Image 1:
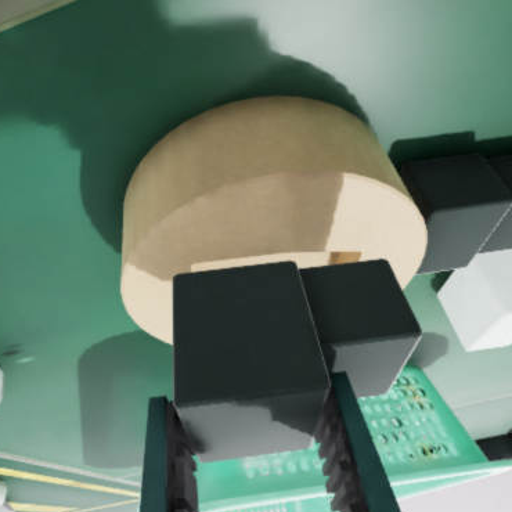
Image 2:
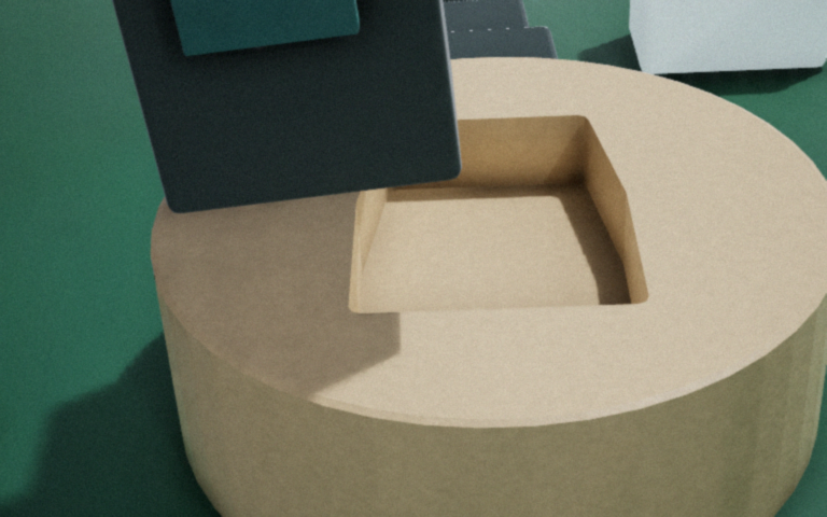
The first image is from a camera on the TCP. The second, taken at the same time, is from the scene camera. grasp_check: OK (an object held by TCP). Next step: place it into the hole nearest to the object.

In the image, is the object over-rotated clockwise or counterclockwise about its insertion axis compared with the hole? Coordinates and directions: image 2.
counterclockwise
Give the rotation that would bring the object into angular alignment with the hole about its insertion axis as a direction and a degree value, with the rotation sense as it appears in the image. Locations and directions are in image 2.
clockwise 2 deg
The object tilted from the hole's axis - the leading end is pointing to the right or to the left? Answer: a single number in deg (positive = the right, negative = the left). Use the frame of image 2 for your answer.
5
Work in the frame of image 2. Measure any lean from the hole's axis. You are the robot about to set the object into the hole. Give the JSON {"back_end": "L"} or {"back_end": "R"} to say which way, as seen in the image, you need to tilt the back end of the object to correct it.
{"back_end": "R"}
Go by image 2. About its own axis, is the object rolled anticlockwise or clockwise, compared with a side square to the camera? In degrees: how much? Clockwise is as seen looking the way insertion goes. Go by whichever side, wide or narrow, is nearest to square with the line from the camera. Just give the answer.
7° clockwise
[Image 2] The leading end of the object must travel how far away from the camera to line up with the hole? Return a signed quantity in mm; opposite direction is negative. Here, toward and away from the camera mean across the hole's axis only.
4.3
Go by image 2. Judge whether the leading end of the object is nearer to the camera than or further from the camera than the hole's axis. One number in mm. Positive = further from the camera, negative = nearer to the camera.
-4.3
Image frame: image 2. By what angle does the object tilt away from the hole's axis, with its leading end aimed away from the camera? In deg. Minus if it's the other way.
1
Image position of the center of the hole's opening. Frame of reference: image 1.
[274, 290]
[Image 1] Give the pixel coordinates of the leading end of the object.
[279, 307]
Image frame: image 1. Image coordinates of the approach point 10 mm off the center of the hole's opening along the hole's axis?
[279, 311]
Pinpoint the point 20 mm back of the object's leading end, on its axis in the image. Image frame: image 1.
[292, 363]
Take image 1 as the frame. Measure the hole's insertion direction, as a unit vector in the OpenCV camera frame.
[-0.14, -0.81, 0.57]
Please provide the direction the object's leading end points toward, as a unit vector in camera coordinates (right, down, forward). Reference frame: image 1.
[-0.11, -0.76, 0.64]
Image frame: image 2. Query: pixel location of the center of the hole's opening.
[491, 203]
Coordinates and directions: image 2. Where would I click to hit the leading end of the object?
[320, 102]
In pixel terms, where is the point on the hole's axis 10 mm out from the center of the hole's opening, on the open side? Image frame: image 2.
[490, 156]
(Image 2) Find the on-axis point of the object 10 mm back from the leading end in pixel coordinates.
[310, 50]
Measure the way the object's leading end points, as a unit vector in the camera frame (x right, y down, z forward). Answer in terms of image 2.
[0.13, 0.81, 0.57]
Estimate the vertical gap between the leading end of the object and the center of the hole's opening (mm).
24.8
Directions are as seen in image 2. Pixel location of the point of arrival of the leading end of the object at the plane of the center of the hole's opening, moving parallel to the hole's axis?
[331, 225]
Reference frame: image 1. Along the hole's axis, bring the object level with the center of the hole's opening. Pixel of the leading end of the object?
[265, 247]
